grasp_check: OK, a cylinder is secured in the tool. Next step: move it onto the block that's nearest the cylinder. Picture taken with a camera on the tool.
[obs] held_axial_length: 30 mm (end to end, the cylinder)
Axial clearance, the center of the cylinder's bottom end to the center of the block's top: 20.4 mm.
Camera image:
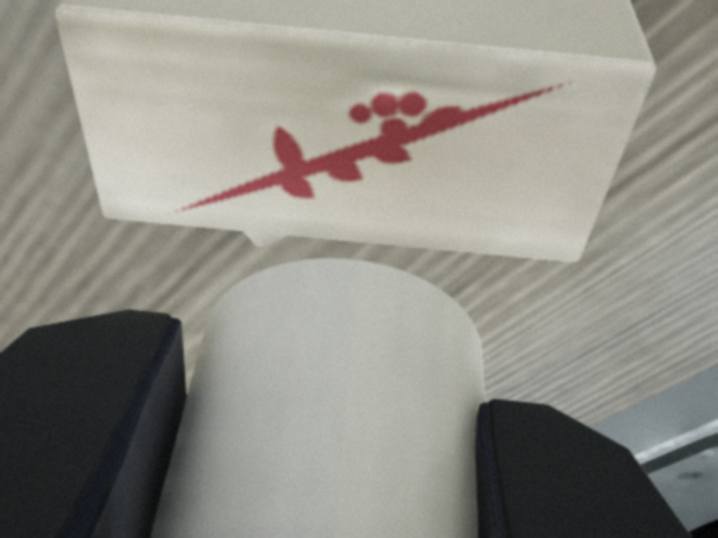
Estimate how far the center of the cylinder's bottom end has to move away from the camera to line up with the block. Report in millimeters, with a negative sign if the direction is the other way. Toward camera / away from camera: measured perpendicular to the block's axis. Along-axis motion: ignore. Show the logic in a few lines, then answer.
Leading end at (342, 354), block at (347, 152)
Gap along the axis ≈ 20.4 mm
Pushed straight on, it lands at (356, 224)
Its miss has a component of 70.3 px away from the camera
Scale that way ≈ 6.44 px/mm
Offset = 70.3 / 6.44 = 10.9 mm
Answer: -10.9
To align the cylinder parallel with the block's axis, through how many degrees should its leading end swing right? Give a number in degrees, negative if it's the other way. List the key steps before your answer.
Leading end at (342, 354)
10 mm back along its center line: (334, 436)
If it were straight, that would be at (334, 436)
The difference has a component of 0.1 px right
At about 10.37 px/mm, that's 0.1 / 10.37 = 0.0 mm
Its rear end leans asin(0.0 / 10) = 0° that way
Answer: 0
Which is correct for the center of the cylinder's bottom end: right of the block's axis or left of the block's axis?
Right
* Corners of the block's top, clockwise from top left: (49, 5), (662, 64), (580, 266), (101, 220)
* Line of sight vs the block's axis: 37 degrees
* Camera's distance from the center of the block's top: 8.6 cm
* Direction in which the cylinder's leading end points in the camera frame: [0.06, -0.71, 0.70]
